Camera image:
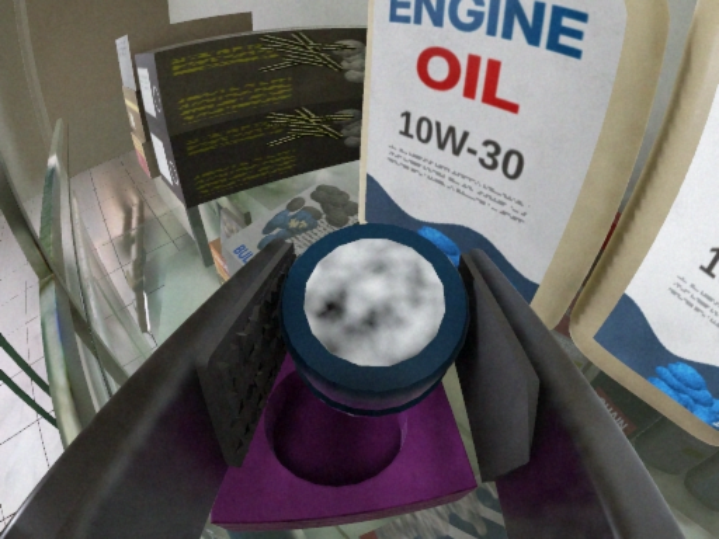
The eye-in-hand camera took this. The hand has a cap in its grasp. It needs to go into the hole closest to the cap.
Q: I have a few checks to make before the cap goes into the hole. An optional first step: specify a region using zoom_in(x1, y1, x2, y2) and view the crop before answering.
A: zoom_in(130, 179, 490, 539)
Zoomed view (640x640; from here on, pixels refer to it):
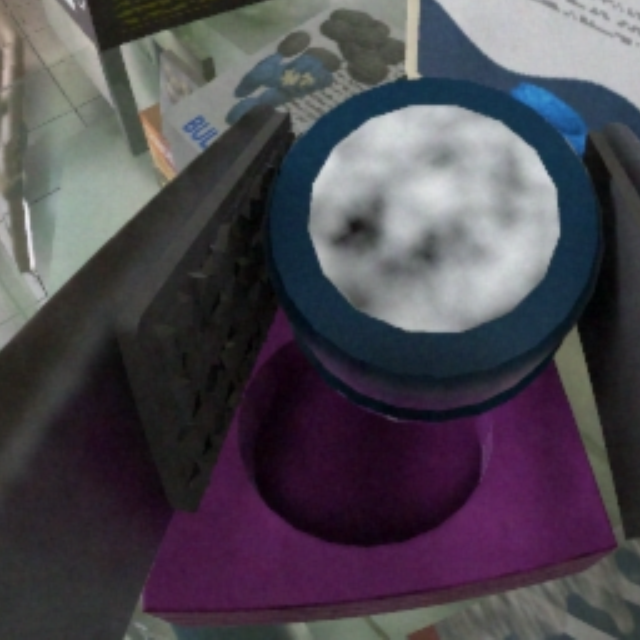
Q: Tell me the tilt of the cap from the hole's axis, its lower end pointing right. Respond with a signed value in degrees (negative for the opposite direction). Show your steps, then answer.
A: Lower end at [429, 282]
20 mm back along its center line: [433, 227]
If it were straight, that would be at [437, 184]
The difference has a component of 5.2 px left
At about 8.33 px/mm, that's 5.2 / 8.33 = 0.6 mm
Its tail end leans asin(0.6 / 20) = 2° that way, so its lower end points right
Final answer: 2
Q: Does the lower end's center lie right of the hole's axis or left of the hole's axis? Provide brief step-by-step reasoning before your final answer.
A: Lower end at [429, 282], hole at [364, 423]
Gap along the axis ≈ 26.9 mm
Pushed straight in, it lands at [421, 370]
Its miss has a component of 55.7 px right
Scale that way ≈ 5.72 px/mm
Offset = 55.7 / 5.72 = 9.7 mm
Final answer: right
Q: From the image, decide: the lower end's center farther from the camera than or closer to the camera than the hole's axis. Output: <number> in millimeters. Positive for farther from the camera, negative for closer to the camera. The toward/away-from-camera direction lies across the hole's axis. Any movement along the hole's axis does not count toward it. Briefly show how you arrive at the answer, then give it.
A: Lower end at [429, 282], hole at [364, 423]
Gap along the axis ≈ 26.9 mm
Pushed straight in, it lands at [421, 370]
Its miss has a component of 54.5 px farther from the camera
Scale that way ≈ 5.0 px/mm
Offset = 54.5 / 5.0 = 10.9 mm
Final answer: 10.9
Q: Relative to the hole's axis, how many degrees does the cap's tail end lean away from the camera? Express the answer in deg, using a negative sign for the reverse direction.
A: -18
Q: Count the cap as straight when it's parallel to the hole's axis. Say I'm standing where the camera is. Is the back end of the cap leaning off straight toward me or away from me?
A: Toward
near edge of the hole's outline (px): [359, 547]
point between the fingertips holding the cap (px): [435, 197]
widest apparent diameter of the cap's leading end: 283 px
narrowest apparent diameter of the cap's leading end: 266 px
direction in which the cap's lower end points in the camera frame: [0.01, 0.50, 0.87]
